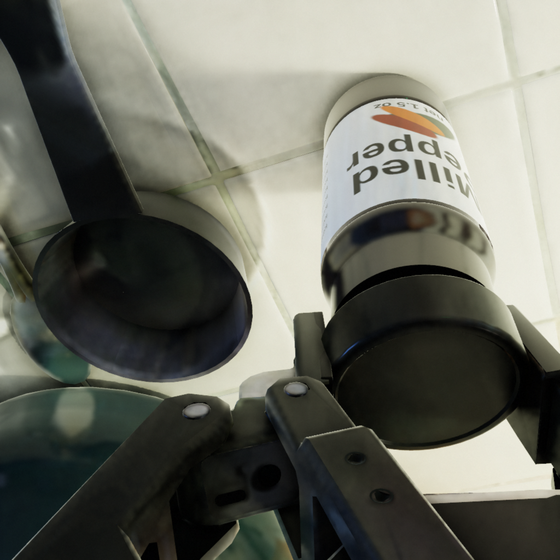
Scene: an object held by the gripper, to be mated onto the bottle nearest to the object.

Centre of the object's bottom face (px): (415, 345)
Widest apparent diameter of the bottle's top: 172 px
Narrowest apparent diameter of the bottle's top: 124 px
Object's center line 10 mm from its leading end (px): (423, 379)
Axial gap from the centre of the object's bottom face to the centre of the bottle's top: 4.3 mm
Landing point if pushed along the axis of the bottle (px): (413, 333)
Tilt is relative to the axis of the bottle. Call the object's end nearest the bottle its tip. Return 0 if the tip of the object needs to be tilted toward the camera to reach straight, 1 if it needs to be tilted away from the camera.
1
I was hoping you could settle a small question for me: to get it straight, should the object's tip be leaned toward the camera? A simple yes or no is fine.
No
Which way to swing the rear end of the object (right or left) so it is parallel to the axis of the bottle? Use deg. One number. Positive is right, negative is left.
-3
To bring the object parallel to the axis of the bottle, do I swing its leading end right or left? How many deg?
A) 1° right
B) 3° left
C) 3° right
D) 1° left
C
